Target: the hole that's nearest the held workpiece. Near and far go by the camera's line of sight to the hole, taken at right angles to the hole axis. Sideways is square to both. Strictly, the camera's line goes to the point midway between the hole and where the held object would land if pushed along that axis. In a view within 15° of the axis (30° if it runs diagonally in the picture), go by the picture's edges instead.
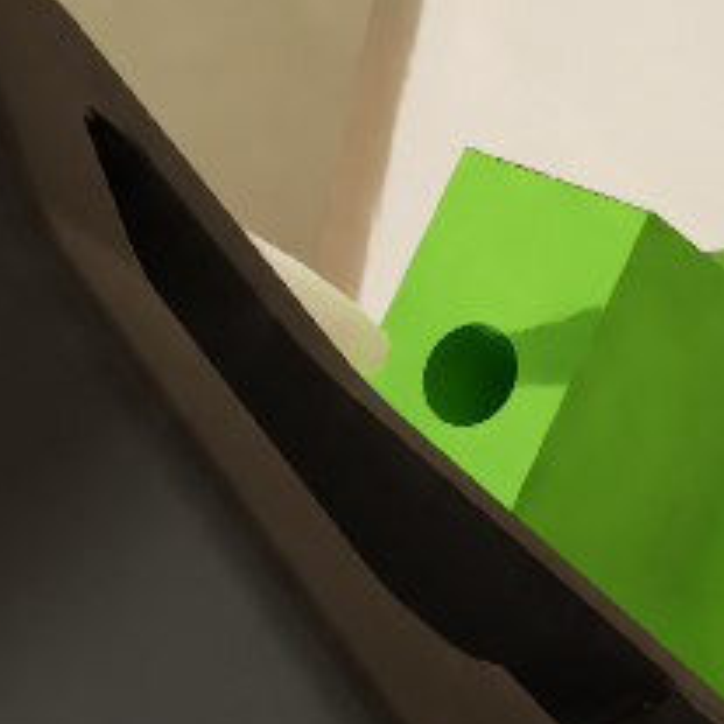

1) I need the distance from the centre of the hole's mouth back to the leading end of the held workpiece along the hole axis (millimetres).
9.8 mm
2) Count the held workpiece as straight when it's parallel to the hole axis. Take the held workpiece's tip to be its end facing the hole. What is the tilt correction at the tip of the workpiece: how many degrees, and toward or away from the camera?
8° toward the camera
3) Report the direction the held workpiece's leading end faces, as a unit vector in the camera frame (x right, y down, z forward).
[0.42, 0.26, 0.87]
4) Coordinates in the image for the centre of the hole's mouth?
(469, 374)
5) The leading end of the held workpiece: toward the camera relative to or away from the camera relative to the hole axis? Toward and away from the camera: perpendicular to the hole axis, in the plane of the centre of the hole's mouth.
Away
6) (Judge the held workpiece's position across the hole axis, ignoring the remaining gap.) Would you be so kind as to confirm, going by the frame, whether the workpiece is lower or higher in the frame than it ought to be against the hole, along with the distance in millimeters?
Lower, 2.5 mm
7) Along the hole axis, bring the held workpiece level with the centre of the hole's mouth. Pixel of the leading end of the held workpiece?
(424, 381)
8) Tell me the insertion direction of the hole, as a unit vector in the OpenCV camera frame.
[0.51, 0.33, 0.79]
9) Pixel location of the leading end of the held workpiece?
(368, 350)
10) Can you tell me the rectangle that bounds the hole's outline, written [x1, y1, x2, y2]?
[423, 322, 517, 427]
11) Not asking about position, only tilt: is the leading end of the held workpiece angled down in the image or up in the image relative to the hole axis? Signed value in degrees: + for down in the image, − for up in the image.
-2
